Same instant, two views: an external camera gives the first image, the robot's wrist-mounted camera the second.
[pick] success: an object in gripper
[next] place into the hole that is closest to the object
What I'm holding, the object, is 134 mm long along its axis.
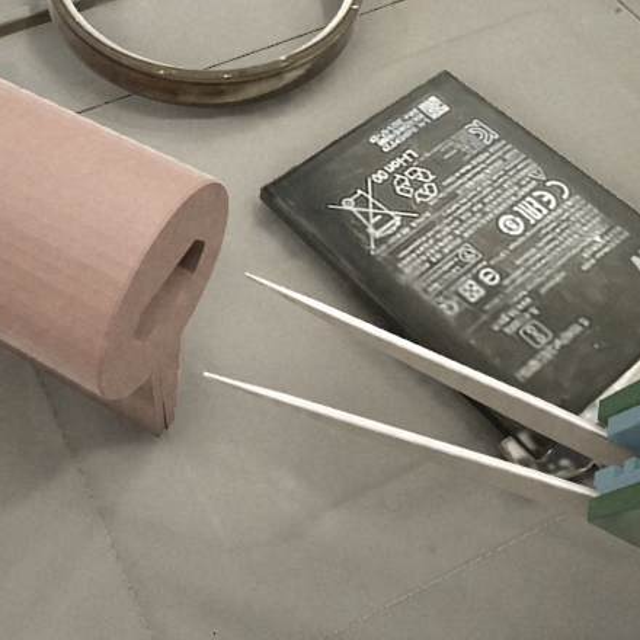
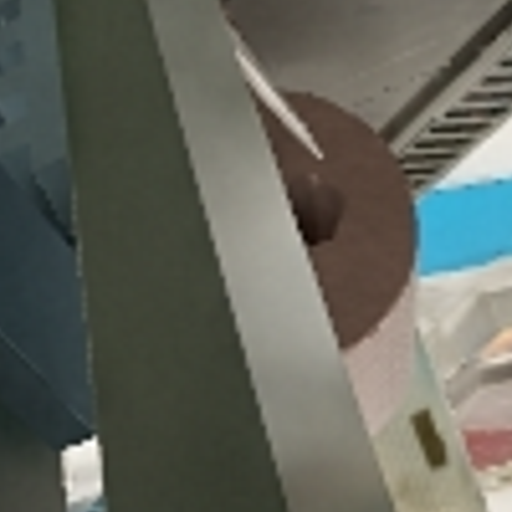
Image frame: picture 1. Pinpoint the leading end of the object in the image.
(224,322)

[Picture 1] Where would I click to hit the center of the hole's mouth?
(169,291)

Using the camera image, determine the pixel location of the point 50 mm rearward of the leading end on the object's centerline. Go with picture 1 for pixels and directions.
(532,449)

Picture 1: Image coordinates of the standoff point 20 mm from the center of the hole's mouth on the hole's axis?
(279,348)

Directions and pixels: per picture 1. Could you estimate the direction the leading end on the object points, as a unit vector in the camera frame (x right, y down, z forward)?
[-0.92, -0.37, 0.15]

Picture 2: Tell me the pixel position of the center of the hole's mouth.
(261,223)

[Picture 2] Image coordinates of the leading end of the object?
(252,190)

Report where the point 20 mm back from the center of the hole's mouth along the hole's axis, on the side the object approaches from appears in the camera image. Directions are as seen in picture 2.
(245,163)

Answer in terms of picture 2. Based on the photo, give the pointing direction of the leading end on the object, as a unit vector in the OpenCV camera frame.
[0.38, 0.50, 0.78]

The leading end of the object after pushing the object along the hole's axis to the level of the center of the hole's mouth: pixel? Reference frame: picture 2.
(260,220)

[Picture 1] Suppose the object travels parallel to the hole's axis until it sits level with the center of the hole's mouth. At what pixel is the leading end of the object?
(169,293)

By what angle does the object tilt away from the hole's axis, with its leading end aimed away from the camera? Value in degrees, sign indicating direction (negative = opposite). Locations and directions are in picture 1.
-10.5

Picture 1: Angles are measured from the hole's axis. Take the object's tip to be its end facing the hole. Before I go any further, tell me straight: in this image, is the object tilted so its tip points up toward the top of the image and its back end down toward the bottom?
No

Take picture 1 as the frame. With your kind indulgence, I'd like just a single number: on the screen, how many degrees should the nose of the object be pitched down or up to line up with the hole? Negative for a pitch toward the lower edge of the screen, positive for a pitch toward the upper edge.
+5.1°

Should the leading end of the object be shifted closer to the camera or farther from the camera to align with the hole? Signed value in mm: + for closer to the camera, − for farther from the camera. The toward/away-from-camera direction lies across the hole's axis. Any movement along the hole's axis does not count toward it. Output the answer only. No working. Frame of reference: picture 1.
0
